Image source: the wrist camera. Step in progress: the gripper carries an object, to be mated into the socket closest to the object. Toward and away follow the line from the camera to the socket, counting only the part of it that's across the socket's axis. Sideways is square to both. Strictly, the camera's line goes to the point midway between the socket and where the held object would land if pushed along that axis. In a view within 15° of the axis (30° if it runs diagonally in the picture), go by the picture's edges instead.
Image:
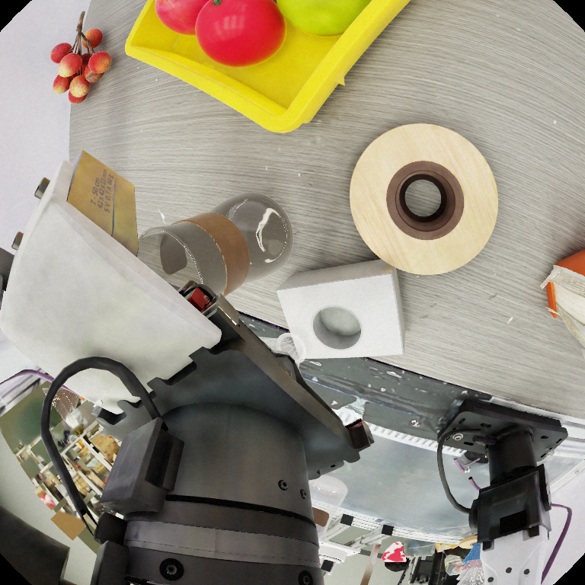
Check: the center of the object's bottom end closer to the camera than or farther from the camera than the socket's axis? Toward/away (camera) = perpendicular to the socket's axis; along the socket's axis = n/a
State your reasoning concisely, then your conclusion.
Leading end at (291, 348), socket at (336, 329)
Gap along the axis ≈ 8.1 mm
Pushed straight in, it lands at (294, 343)
Its miss has a component of 33.5 px farther from the camera
Scale that way ≈ 0.82 px/mm
Offset = 33.5 / 0.82 = 40.9 mm
Answer: Farther

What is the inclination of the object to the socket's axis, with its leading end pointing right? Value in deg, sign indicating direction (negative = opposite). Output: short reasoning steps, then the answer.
Leading end at (291, 348)
10 mm back along its center line: (286, 352)
If it were straight, that would be at (287, 354)
The difference has a component of 1.8 px left
At about 1.05 px/mm, that's 1.8 / 1.05 = 1.7 mm
Its back end leans asin(1.7 / 10) = 10° that way, so its leading end points right
Answer: 10

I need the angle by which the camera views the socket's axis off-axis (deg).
35

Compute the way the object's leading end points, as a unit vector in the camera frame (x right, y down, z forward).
[0.49, -0.26, 0.83]
